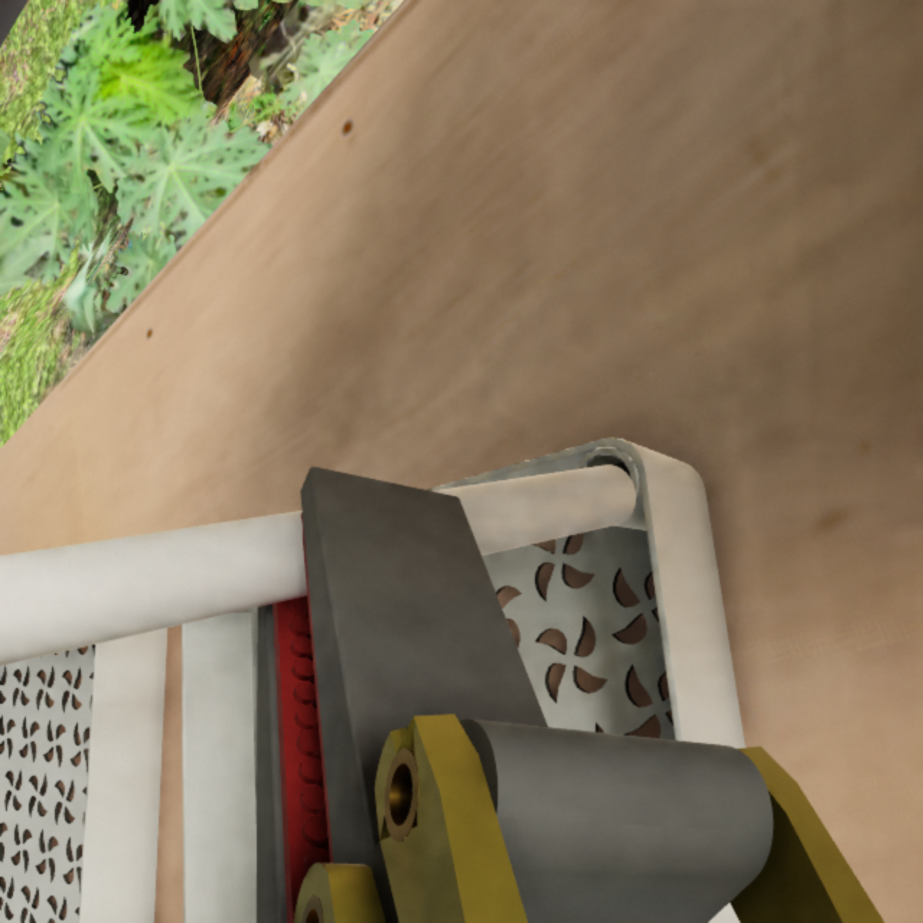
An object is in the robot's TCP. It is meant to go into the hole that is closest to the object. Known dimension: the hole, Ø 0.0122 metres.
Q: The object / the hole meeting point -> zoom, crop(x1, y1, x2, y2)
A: crop(480, 400, 700, 620)
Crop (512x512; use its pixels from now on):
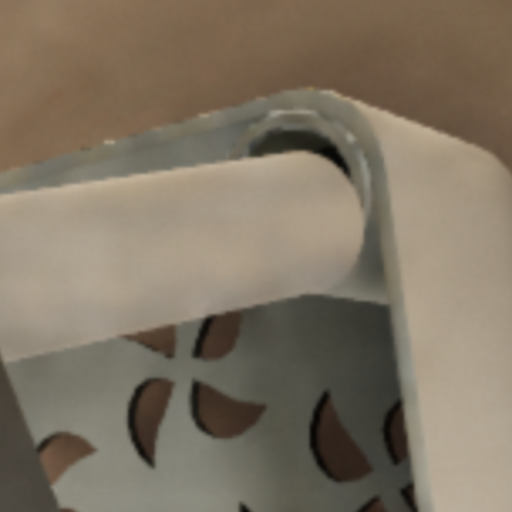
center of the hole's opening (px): [288, 197]
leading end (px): [306, 221]
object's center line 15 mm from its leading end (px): [195, 241]
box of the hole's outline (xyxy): [230, 128, 349, 267]
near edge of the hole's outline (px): [348, 209]
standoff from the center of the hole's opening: 0.22 cm
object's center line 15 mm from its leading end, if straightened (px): [207, 201]
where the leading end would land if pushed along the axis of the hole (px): [320, 223]
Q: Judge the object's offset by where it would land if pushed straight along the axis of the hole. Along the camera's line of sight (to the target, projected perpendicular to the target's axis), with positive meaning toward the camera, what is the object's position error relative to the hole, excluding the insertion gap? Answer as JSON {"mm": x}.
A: {"mm": 3.8}
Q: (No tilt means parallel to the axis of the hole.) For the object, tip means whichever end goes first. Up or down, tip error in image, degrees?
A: Up 13.3°
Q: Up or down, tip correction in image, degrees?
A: Down 13.3°
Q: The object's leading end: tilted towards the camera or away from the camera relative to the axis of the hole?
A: towards
